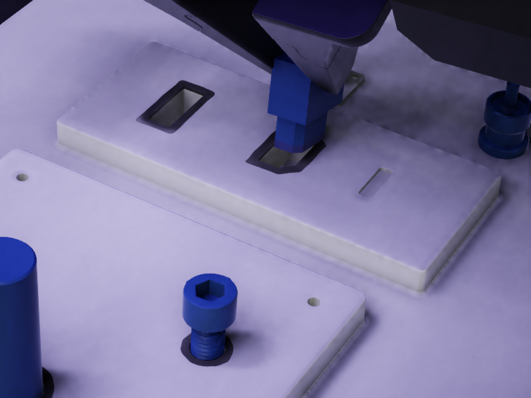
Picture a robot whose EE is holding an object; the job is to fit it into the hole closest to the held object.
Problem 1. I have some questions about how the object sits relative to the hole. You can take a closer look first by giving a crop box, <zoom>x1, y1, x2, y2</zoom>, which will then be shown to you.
<zoom>210, 50, 350, 190</zoom>
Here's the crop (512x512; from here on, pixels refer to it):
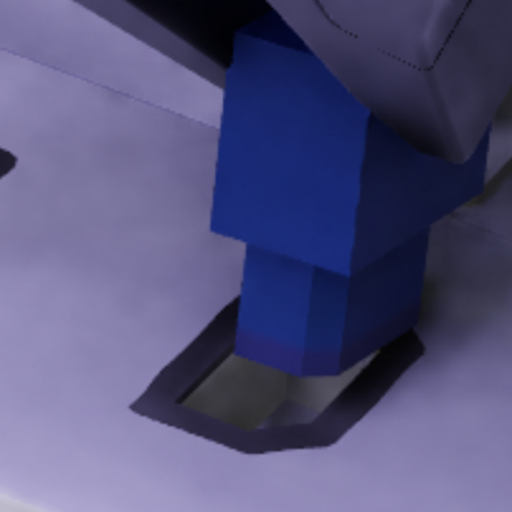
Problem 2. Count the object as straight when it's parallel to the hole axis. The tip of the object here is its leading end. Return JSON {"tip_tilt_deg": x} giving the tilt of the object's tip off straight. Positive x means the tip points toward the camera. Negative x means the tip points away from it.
{"tip_tilt_deg": 12}
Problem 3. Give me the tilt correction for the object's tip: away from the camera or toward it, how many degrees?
Away from the camera, 12°
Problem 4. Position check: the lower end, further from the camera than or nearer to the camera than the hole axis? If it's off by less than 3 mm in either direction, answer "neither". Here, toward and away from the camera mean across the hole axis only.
neither
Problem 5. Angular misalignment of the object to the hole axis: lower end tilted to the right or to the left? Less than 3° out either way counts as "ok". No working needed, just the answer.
ok
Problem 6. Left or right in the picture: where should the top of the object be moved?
Left
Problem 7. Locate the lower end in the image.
(332, 334)
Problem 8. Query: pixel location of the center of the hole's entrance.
(291, 361)
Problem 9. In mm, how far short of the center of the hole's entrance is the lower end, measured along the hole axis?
2.9 mm
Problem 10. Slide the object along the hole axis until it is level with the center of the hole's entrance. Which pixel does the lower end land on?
(330, 365)
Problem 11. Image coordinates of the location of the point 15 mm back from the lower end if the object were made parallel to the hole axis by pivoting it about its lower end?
(345, 175)
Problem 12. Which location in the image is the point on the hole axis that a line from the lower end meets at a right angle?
(293, 331)
